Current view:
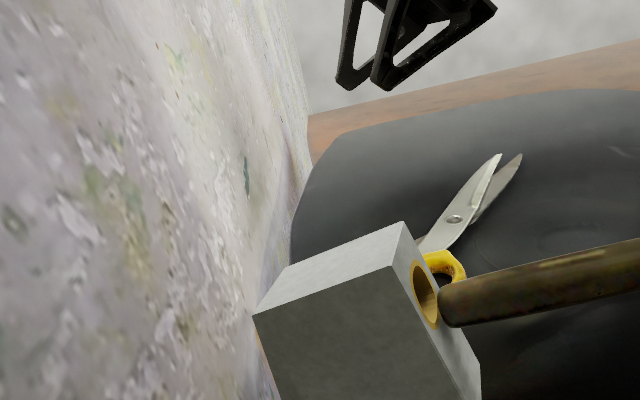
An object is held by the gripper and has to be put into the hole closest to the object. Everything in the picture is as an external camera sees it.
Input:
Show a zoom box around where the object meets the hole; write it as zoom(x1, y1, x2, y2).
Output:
zoom(310, 70, 640, 400)
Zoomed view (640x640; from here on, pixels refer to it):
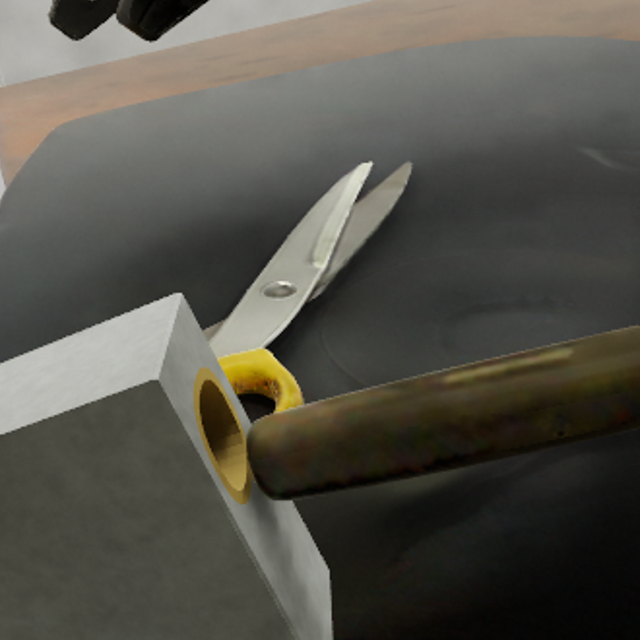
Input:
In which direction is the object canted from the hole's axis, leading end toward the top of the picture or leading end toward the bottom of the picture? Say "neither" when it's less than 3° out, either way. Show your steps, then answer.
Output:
Leading end at (254, 462)
30 mm back along its center line: (480, 411)
If it were straight, that would be at (473, 395)
The difference has a component of 18.1 px toward the bottom of the picture
At about 8.22 px/mm, that's 18.1 / 8.22 = 2.2 mm
Its back end leans asin(2.2 / 30) = 4° that way, so its leading end points toward the top of the picture
Answer: Up
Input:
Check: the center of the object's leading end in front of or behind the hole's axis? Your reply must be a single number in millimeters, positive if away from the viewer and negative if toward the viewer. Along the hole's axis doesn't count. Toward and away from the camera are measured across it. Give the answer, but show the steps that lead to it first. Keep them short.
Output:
Leading end at (254, 462), hole at (223, 433)
Gap along the axis ≈ 1.8 mm
Pushed straight in, it lands at (241, 466)
Its miss has a component of 5.9 px away from the viewer
Scale that way ≈ 1.99 px/mm
Offset = 5.9 / 1.99 = 3.0 mm
Answer: 3.0
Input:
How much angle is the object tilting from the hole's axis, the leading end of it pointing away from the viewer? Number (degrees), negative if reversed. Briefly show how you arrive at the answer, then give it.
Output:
If it were straight, the object would be seen about 75° from end-on
It's seen about 77° from end-on
Its back end leans 77 - 75 = 2° away from the viewer, so its leading end points toward the viewer
Answer: -2
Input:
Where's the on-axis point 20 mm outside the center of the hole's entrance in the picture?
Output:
(363, 387)
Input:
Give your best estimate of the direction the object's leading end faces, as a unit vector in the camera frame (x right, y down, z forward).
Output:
[-0.87, 0.31, 0.40]
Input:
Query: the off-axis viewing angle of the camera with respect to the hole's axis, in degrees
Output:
74°
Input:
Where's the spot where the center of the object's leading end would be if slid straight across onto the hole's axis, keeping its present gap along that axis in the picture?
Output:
(235, 429)
